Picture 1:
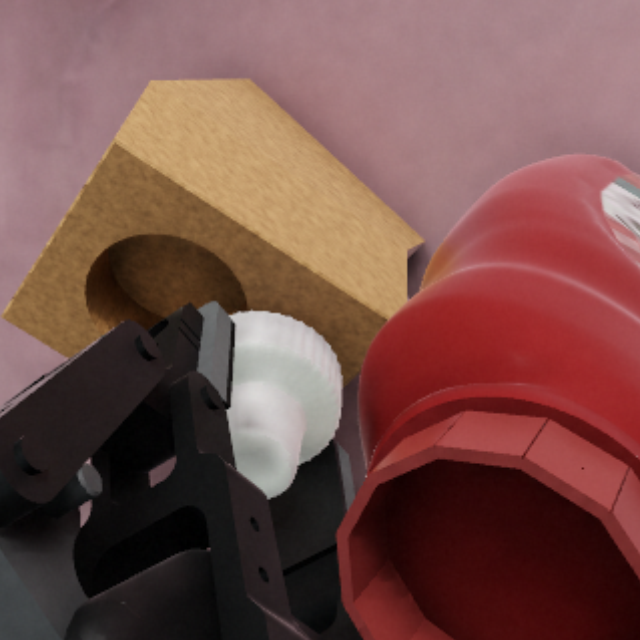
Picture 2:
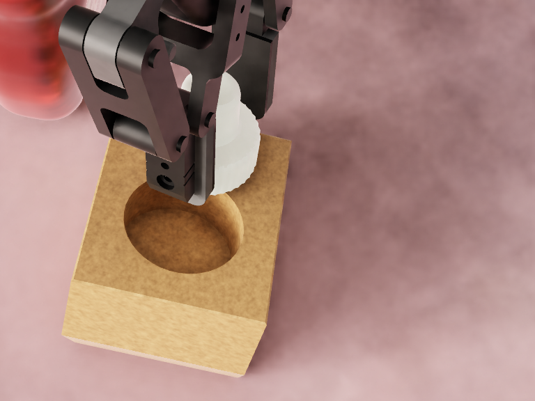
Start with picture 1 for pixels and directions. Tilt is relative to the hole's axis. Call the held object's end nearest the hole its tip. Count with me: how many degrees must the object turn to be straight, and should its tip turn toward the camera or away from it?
3.8 degrees, toward the camera.

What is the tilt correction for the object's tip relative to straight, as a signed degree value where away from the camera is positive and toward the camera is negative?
-3.8°

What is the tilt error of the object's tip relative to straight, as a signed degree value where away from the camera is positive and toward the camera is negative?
+3.8°

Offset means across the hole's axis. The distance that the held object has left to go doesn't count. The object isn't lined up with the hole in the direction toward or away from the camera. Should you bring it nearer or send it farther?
Nearer

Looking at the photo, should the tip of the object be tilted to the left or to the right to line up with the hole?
To the right.

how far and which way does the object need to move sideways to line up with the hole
27.5 mm left

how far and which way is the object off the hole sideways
27.5 mm right
